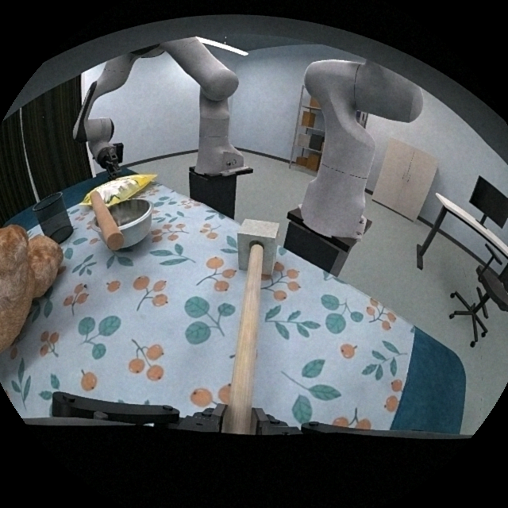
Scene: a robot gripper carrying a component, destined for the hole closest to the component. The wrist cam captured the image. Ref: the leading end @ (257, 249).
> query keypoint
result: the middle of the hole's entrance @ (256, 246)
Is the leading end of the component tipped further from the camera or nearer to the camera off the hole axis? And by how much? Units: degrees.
6 deg further
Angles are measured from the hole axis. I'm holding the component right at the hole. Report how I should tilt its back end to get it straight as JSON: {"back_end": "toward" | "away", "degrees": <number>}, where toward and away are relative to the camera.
{"back_end": "away", "degrees": 6}
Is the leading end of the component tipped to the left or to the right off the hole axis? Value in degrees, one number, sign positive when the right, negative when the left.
-8
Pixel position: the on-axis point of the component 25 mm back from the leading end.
(255, 260)
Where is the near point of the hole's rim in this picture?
(258, 240)
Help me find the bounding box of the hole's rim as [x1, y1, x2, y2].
[248, 240, 264, 253]
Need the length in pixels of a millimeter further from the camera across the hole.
0.6
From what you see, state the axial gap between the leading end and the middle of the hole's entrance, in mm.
6
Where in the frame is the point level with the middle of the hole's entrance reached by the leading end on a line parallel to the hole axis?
(257, 247)
